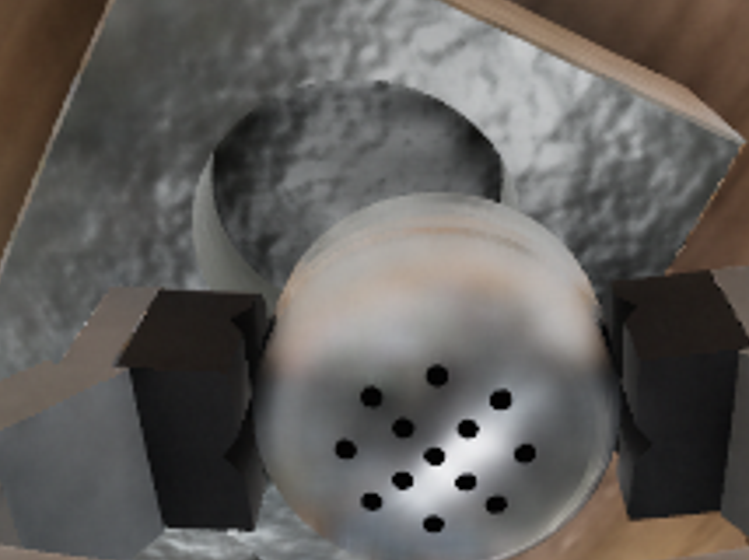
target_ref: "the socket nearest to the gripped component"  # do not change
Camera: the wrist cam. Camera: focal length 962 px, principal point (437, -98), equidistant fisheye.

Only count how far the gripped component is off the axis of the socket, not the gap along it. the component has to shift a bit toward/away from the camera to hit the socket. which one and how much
toward, 10.4 mm

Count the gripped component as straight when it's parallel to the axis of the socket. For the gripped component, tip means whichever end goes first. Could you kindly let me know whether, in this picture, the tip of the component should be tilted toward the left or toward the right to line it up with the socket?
The tip should be tilted toward the left.

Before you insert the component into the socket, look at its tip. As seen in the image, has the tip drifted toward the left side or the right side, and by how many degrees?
The right side, 4 degrees

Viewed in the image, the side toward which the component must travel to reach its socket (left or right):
Left

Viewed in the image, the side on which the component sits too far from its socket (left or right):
Right

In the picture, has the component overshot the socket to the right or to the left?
It has overshot to the right.

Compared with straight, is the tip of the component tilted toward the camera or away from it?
The tip is tilted 9° away from the camera.

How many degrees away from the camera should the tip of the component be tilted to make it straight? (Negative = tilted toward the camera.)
-9°

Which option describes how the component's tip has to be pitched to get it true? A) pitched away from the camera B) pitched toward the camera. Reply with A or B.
B
